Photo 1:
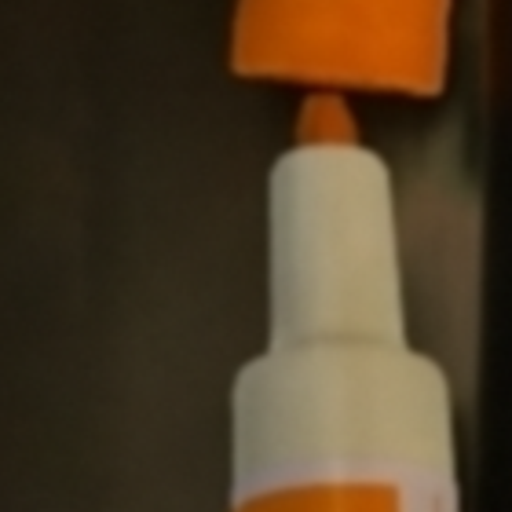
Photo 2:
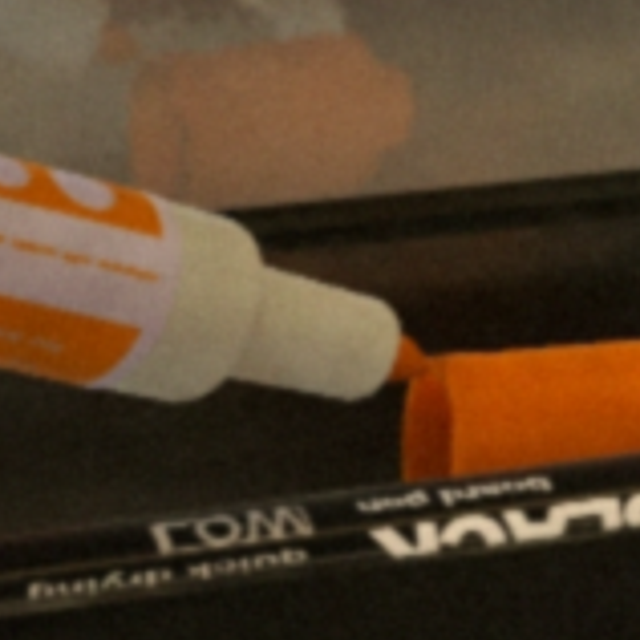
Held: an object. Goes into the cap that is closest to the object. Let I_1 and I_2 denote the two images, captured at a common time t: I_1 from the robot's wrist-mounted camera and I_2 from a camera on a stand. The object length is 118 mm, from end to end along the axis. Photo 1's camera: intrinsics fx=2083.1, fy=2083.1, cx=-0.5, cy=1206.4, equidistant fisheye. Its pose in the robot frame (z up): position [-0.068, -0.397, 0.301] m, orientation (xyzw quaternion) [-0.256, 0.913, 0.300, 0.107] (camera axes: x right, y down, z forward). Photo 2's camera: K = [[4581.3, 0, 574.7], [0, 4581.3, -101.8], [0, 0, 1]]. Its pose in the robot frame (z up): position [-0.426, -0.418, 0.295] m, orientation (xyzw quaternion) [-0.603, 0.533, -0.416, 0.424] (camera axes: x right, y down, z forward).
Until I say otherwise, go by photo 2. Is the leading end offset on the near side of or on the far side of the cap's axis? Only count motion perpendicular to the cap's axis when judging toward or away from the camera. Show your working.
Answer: Photo 2: leading end at [424, 365], cap at [429, 452]
Photo 1: leading end at [324, 97], cap at [335, 82]
Let g be the gap along the axis, d the offset away from photo 2's camera, and s the offset downward in photo 2
s ≈ -8.1 mm
In photo 2 it looks 0.3 mm out along the axis: 0.96 g + 0.3 d = 0.3
In photo 1 it looks -0.8 mm across the axis (right is positive): -0.82 d + 0.58 s = -0.8
Solving: g = 1.8 mm, d = -4.8 mm
So: Near side
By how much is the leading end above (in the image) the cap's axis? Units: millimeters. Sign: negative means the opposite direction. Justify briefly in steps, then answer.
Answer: Leading end at [424, 365], cap at [429, 452]
Gap along the axis ≈ 1.8 mm
Pushed straight in, it lands at [442, 365]
Its miss has a component of 87.3 px toward the top of the picture
Scale that way ≈ 10.81 px/mm
Offset = 87.3 / 10.81 = 8.1 mm
So: 8.1
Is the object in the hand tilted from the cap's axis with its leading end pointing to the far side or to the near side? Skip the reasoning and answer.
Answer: Far side
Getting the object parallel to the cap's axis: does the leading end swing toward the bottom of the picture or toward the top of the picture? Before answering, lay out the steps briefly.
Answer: Leading end at [424, 365]
30 mm back along its center line: [166, 279]
If it were straight, that would be at [106, 372]
The difference has a component of 89.3 px toward the top of the picture
At about 11.21 px/mm, that's 89.3 / 11.21 = 8.0 mm
Its rear end leans asin(8.0 / 30) = 15° that way, so its leading end points toward the bottom of the picture
So: Up
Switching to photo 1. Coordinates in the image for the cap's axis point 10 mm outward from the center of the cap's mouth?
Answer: [325, 193]
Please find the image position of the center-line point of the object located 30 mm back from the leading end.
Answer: [341, 437]
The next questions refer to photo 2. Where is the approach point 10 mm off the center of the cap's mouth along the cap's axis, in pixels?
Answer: [326, 455]
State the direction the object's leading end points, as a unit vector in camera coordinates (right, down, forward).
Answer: [0.74, 0.31, 0.59]
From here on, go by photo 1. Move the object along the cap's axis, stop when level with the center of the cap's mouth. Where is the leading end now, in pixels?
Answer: [326, 76]
